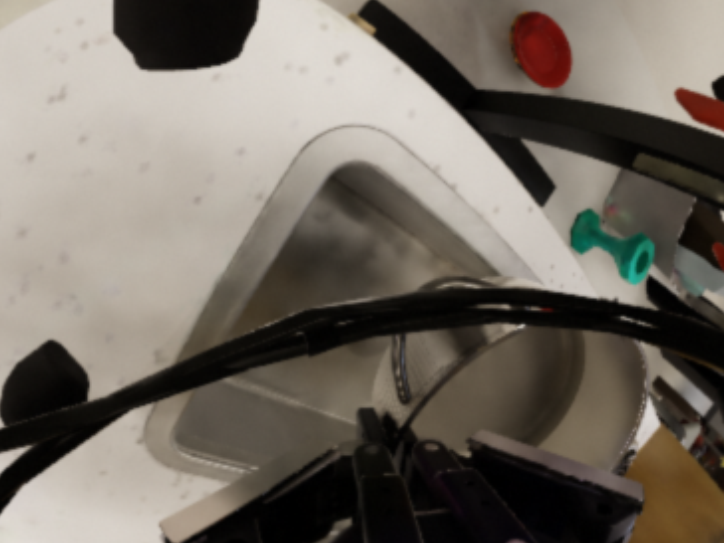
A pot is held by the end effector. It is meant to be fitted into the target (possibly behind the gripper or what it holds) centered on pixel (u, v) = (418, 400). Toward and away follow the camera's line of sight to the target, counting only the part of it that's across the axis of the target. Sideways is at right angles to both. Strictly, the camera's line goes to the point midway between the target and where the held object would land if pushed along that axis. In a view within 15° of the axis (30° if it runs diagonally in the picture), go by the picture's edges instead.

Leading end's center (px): (478, 379)
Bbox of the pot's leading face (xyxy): [382, 285, 559, 453]
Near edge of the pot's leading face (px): (429, 307)
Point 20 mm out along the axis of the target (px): (435, 425)
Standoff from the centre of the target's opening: 15.1 mm
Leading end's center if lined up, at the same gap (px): (431, 419)
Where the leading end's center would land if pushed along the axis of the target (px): (463, 362)

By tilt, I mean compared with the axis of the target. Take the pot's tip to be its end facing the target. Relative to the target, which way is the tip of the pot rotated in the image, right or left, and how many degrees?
Right, 5 degrees

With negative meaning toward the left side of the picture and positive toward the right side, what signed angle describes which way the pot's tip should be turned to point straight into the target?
-5°

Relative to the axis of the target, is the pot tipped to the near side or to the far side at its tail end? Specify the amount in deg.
12° to the near side

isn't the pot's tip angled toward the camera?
no
